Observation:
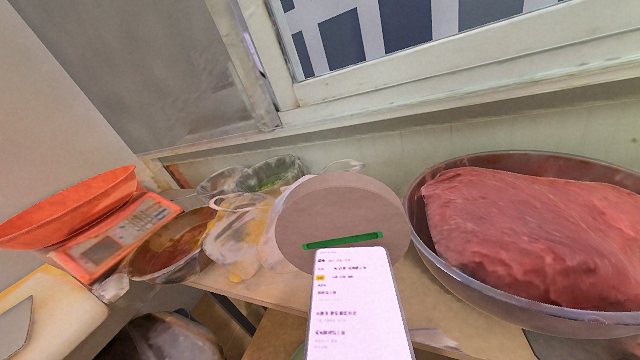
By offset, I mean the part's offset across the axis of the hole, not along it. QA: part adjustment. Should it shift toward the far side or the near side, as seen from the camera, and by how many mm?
Near side, 8.2 mm

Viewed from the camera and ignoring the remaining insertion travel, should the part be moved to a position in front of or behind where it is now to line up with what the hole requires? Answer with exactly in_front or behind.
in_front

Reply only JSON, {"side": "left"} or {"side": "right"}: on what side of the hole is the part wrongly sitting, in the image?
{"side": "right"}

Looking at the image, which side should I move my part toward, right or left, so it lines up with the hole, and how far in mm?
Left, 9.4 mm

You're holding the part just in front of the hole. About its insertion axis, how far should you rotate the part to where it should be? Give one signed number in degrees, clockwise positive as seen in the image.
-10°

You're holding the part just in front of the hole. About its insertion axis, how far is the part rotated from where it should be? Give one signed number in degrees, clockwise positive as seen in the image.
+10°

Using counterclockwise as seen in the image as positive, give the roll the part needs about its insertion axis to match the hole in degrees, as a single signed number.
10
